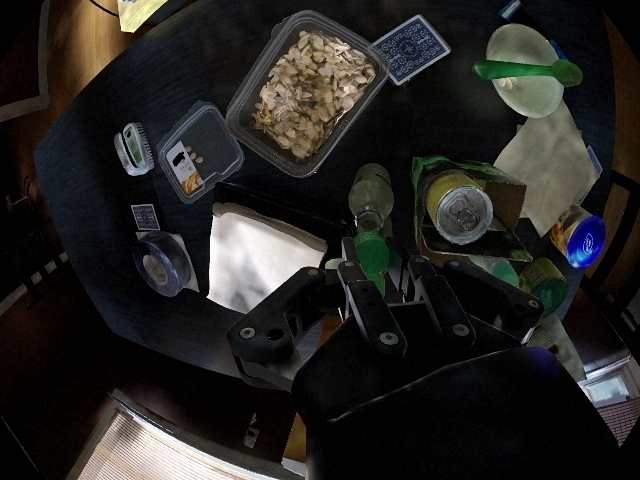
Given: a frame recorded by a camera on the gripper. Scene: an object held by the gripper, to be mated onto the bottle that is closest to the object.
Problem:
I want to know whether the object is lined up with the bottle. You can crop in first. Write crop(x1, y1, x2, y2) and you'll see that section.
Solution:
crop(330, 190, 430, 290)
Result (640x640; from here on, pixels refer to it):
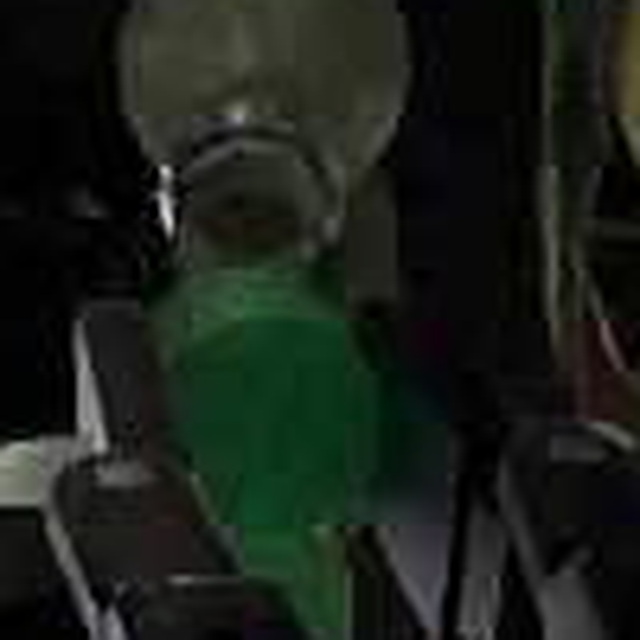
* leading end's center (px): (235, 376)
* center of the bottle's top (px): (246, 251)
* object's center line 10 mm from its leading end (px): (252, 408)
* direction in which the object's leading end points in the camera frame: [-0.01, -0.31, 0.95]
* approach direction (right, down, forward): [0.21, -0.47, 0.86]
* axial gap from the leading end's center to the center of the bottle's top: 31 mm
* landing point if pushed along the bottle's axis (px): (247, 254)
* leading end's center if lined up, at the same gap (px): (233, 373)
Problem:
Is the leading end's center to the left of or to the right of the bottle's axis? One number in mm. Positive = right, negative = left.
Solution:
0
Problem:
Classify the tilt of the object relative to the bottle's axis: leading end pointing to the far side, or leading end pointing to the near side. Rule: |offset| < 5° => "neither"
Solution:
far side
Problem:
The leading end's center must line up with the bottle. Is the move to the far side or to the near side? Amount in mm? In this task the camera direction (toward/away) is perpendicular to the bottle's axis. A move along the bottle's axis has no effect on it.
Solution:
0 mm
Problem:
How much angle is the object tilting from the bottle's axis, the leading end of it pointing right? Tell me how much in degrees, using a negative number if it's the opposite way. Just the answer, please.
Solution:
-13
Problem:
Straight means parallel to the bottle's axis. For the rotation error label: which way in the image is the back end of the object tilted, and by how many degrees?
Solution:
Right, 13°
